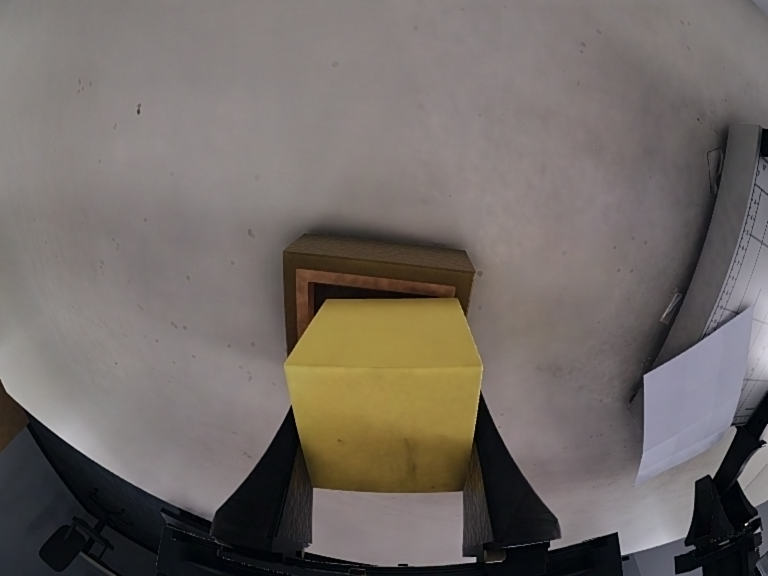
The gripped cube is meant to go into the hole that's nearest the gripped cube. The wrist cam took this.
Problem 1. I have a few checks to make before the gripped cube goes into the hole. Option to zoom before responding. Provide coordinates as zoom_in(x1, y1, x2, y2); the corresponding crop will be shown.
zoom_in(180, 200, 530, 550)
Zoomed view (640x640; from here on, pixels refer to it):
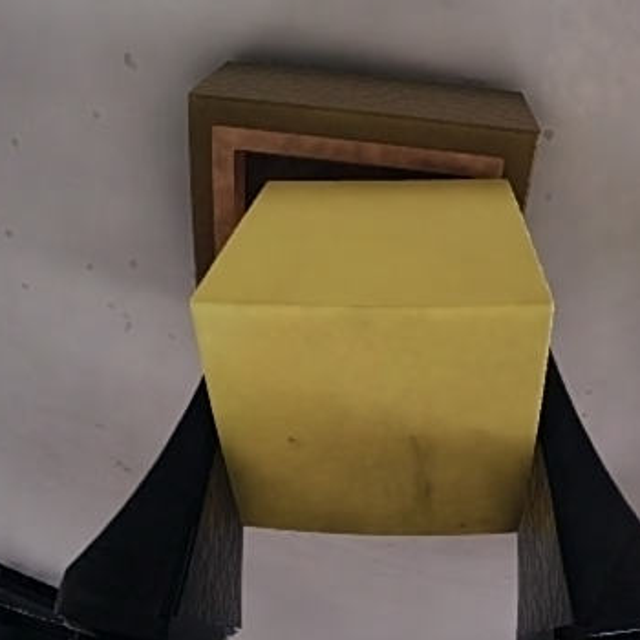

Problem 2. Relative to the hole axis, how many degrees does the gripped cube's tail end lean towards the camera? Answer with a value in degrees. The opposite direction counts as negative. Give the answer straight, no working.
+5

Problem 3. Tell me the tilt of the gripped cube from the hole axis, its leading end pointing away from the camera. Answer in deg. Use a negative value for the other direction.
+5

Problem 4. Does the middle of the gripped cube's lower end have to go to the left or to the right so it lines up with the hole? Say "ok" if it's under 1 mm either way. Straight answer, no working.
Left

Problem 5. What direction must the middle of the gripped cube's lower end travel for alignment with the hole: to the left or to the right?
Left

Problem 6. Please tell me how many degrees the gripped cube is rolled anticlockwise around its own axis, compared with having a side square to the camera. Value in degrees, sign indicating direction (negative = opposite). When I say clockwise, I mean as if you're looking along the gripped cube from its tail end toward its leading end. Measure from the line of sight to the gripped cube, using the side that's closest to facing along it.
+6

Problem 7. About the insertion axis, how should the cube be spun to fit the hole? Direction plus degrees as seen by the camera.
CW 7°

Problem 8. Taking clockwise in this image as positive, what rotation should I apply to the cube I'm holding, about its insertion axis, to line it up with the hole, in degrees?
+7°
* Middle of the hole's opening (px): (345, 266)
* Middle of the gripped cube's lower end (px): (389, 285)
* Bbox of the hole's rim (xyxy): [233, 149, 478, 363]
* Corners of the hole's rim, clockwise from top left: (233, 149), (478, 176), (442, 363), (238, 336)
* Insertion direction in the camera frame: [0.08, -0.39, 0.92]
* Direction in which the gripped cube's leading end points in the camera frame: [0.07, -0.31, 0.95]
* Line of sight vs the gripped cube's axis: 30 degrees
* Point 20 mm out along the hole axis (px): (335, 311)
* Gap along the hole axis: 3.2 mm
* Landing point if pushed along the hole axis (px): (389, 279)
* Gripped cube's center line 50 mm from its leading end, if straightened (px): (373, 426)
